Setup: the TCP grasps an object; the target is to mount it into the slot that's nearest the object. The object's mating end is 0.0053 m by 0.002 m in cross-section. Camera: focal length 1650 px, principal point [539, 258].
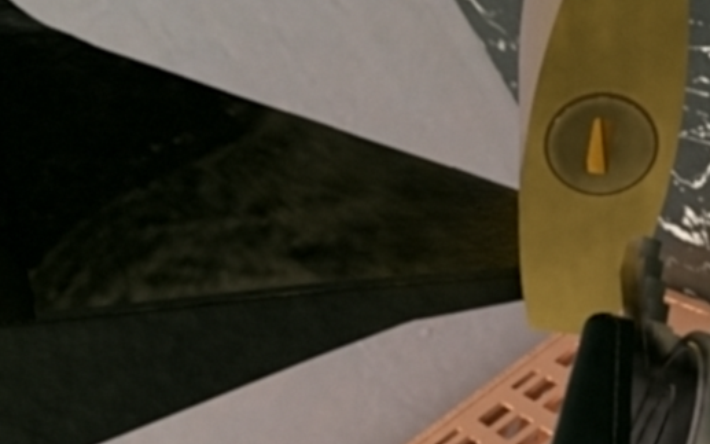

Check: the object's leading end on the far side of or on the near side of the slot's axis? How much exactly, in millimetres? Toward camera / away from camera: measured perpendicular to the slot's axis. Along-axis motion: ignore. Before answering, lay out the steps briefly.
Leading end at [636, 248], slot at [601, 146]
Gap along the axis ≈ 30.1 mm
Pushed straight in, it lands at [617, 100]
Its miss has a component of 43.6 px to the near side
Scale that way ≈ 8.84 px/mm
Offset = 43.6 / 8.84 = 4.9 mm
Answer: 4.9 mm to the near side
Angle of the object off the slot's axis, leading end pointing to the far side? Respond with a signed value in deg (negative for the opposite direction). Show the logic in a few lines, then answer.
If it were straight, the object would be seen about 30° from end-on
It's seen about 27° from end-on
Its back end leans 30 - 27 = 3° to the near side, so its leading end points to the far side
Answer: +3
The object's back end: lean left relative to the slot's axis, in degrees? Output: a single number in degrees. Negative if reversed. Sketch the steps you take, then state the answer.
Leading end at [636, 248]
20 mm back along its center line: [649, 370]
If it were straight, that would be at [652, 380]
The difference has a component of 2.1 px left
At about 13.34 px/mm, that's 2.1 / 13.34 = 0.2 mm
Its back end leans asin(0.2 / 20) = 1° that way, so its leading end points right
Answer: +1
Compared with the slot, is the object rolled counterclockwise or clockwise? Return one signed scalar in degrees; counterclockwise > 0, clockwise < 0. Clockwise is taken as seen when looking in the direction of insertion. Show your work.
Across its leading end, its midline runs from [625, 245] to [646, 251]
Matched to the slot, that would run from [625, 247] to [646, 249]
So it's rolled about 11° clockwise
Answer: -11
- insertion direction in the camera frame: [-0.01, -0.50, 0.86]
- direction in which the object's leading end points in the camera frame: [0.00, -0.46, 0.89]
